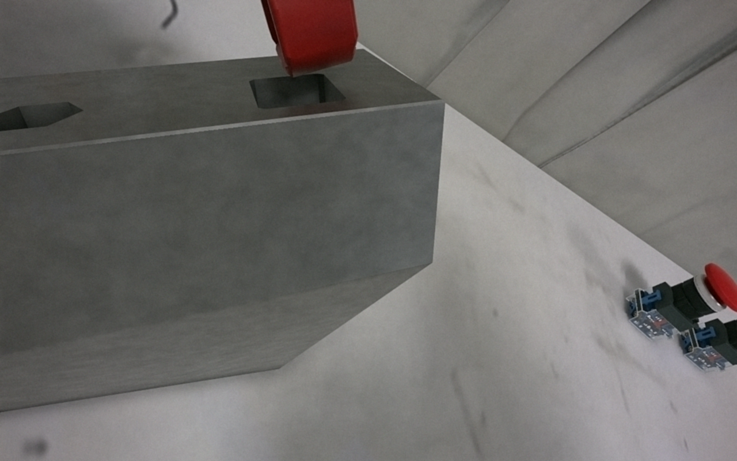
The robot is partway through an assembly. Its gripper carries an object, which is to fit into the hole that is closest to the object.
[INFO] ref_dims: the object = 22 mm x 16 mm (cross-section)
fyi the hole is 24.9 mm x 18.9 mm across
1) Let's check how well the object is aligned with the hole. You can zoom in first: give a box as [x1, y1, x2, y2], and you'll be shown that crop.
[160, 0, 440, 280]
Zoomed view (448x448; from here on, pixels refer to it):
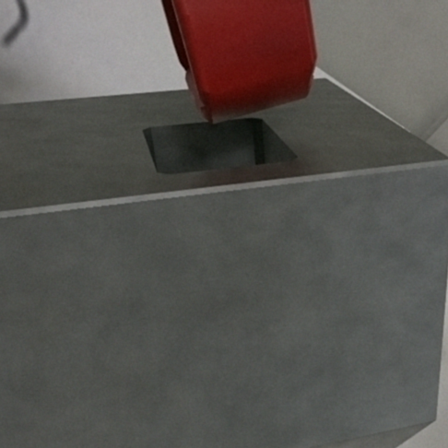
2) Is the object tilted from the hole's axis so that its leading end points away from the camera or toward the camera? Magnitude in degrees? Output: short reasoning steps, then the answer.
If it were straight, the object would be seen about 78° from end-on
It's seen about 69° from end-on
Its rear end leans 78 - 69 = 9° toward the camera, so its leading end points away from the camera
Final answer: away, 9 deg
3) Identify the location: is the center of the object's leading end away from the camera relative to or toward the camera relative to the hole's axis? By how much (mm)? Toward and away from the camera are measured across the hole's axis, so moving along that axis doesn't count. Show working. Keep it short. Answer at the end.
Leading end at (252, 99), hole at (215, 142)
Gap along the axis ≈ 5.4 mm
Pushed straight in, it lands at (255, 138)
Its miss has a component of 2.2 px away from the camera
Scale that way ≈ 1.87 px/mm
Offset = 2.2 / 1.87 = 1.2 mm
Final answer: away, 1.2 mm
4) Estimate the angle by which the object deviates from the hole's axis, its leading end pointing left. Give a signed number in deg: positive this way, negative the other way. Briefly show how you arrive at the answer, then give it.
Leading end at (252, 99)
10 mm back along its center line: (235, 26)
If it were straight, that would be at (246, 22)
The difference has a component of 11.2 px left
At about 7.47 px/mm, that's 11.2 / 7.47 = 1.5 mm
Its rear end leans asin(1.5 / 10) = 9° that way, so its leading end points right
Final answer: -9
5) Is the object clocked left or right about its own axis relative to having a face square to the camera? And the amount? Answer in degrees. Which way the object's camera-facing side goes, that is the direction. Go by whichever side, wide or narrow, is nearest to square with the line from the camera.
right, 9 deg
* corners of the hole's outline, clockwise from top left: (141, 127), (260, 116), (300, 160), (158, 175)
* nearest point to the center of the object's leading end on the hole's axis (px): (211, 103)
